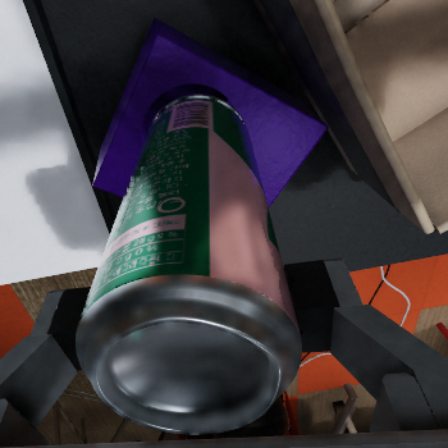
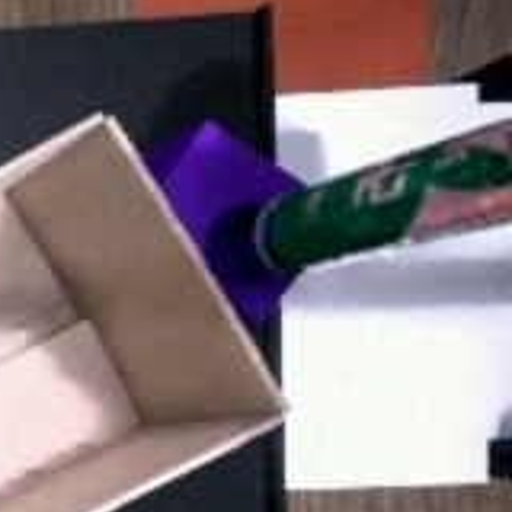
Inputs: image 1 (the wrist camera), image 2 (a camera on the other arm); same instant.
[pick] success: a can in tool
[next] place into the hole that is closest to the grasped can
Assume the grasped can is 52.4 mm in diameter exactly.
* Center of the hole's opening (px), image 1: (190, 134)
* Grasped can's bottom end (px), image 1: (197, 145)
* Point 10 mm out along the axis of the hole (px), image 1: (192, 141)
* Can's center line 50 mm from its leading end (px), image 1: (195, 194)
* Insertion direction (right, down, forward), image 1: [-0.08, -0.59, 0.80]
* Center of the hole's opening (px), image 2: (248, 245)
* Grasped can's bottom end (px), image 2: (289, 235)
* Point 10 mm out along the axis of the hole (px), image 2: (266, 238)
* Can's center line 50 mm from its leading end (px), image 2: (410, 200)
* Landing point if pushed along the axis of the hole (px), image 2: (246, 250)
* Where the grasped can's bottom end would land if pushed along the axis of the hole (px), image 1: (192, 128)
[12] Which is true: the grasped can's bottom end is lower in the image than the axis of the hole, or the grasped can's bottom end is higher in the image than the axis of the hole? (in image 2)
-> Lower
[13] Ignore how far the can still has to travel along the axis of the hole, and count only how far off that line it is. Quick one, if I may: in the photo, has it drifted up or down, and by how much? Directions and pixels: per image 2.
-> Down, 2.7 mm
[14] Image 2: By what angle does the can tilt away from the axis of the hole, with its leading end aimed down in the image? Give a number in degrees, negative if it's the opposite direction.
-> -5
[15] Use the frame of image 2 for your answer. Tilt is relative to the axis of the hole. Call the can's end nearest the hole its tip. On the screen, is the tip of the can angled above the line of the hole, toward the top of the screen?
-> Yes
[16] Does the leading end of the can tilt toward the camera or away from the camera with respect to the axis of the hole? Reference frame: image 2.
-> Toward
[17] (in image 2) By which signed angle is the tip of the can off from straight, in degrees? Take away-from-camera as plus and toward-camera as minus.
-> -7°
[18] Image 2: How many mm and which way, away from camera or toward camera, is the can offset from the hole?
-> 2.5 mm toward the camera.
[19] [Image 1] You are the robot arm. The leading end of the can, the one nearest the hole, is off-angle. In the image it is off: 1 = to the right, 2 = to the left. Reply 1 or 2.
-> 1
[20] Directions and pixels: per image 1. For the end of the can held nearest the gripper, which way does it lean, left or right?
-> left
